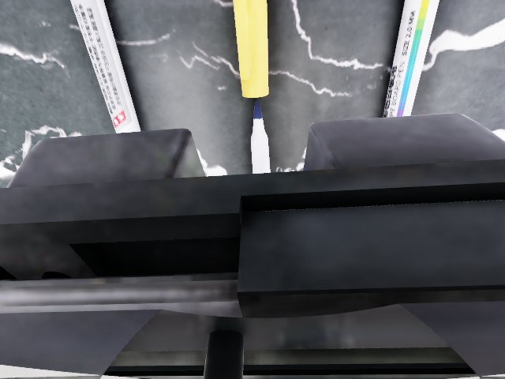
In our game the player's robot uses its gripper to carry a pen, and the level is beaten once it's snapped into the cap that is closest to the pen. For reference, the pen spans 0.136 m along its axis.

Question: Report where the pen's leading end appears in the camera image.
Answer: [256, 100]

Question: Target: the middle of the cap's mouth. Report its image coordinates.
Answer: [255, 94]

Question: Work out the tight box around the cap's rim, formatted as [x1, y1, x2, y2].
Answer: [244, 92, 266, 97]

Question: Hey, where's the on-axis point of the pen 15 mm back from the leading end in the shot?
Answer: [259, 134]

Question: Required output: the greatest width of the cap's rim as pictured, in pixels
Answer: 22

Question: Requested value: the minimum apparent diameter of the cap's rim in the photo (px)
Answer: 5

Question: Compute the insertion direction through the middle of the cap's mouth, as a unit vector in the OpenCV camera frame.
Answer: [-0.07, -0.85, -0.52]

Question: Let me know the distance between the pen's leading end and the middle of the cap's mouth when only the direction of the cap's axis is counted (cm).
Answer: 0.3

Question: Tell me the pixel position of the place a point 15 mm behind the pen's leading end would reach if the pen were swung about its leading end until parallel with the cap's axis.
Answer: [258, 133]

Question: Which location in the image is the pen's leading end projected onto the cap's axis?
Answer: [256, 103]

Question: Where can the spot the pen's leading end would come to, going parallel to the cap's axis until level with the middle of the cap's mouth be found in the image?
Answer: [256, 92]

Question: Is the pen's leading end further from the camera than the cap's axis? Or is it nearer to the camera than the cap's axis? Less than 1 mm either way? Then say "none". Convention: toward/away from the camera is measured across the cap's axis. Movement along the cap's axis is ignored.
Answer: further

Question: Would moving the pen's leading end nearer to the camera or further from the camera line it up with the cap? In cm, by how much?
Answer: 0.4 cm nearer

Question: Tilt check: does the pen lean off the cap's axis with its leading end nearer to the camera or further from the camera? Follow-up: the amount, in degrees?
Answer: 6 deg further
